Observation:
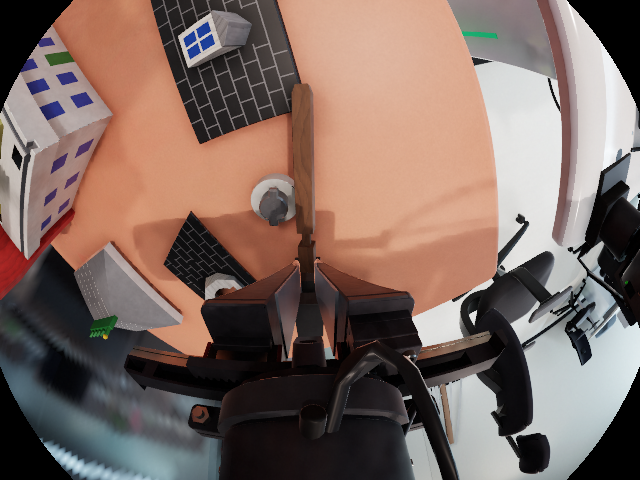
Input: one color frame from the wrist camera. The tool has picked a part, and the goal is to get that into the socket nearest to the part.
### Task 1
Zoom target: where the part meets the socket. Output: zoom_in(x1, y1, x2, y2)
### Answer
zoom_in(240, 210, 340, 310)
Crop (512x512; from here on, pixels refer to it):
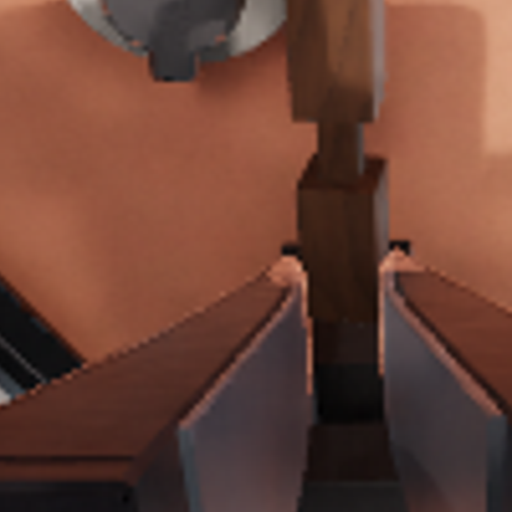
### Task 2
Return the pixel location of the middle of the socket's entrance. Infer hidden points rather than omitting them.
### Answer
(352, 392)
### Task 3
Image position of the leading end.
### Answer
(347, 301)
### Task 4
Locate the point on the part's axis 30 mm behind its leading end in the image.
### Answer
(339, 96)
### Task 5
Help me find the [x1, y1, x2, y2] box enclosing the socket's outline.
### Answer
[313, 362, 393, 424]
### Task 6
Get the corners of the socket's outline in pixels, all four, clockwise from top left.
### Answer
(313, 365), (390, 362), (393, 421), (313, 424)
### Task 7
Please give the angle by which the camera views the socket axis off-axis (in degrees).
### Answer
41°
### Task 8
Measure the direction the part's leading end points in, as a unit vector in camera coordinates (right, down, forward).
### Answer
[0.01, 0.88, 0.47]
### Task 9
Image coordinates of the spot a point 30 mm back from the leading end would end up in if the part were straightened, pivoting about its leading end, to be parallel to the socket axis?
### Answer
(338, 119)
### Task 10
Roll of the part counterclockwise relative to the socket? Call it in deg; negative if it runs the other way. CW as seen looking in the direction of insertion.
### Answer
-10
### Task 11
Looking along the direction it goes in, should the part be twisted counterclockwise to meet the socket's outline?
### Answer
Yes.
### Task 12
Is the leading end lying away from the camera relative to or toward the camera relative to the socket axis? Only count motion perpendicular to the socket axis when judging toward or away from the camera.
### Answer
away
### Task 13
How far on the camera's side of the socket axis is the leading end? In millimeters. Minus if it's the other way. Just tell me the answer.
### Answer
-3.4
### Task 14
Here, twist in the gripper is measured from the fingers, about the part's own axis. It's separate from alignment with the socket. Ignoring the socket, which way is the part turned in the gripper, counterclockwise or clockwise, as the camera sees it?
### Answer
It's turned clockwise in the gripper.
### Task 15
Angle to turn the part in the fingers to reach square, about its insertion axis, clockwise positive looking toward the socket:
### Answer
-11°
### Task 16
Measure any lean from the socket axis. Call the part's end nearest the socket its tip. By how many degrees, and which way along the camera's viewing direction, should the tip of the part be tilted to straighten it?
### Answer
10° away from the camera
